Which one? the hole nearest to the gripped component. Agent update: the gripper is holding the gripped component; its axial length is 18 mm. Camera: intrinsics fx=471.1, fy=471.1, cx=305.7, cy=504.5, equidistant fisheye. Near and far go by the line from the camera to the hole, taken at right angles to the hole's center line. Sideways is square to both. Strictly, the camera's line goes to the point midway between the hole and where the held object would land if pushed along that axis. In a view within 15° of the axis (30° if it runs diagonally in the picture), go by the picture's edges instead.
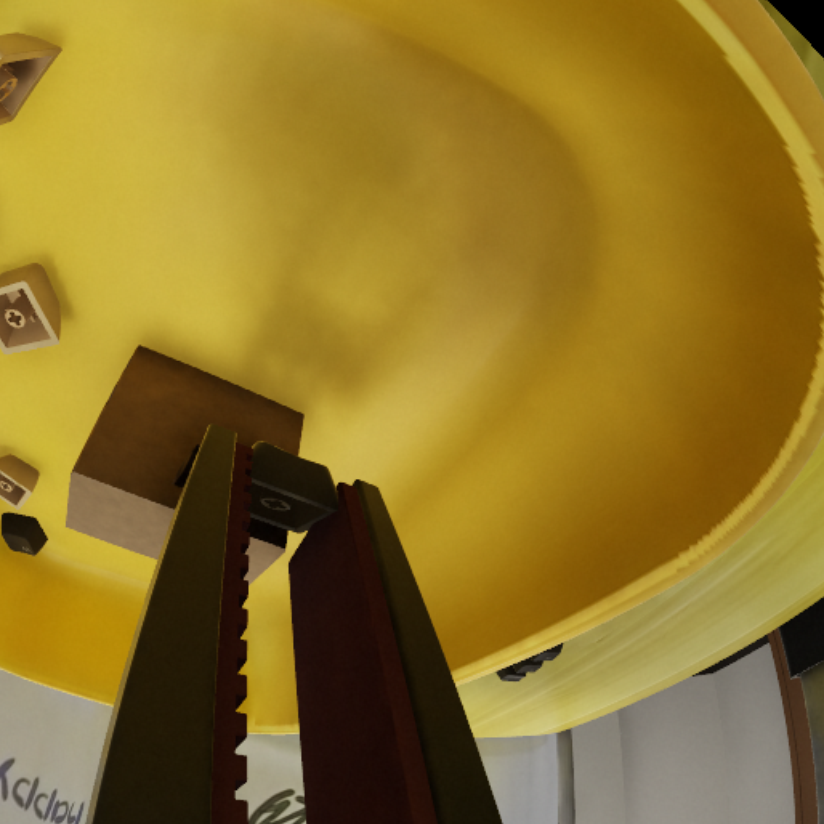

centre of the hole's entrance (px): [224, 478]
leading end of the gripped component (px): [263, 496]
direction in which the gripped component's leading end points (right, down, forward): [-0.40, 0.22, 0.89]
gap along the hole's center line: 4 mm
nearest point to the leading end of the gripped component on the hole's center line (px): [231, 468]
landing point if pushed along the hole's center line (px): [256, 506]
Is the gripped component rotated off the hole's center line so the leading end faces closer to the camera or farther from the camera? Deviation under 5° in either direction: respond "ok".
farther
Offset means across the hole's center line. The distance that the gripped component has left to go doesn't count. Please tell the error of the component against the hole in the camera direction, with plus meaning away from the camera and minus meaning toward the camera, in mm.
-1 mm
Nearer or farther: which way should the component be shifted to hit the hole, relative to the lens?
Farther
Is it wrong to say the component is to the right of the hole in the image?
No
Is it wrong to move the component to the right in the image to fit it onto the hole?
Yes
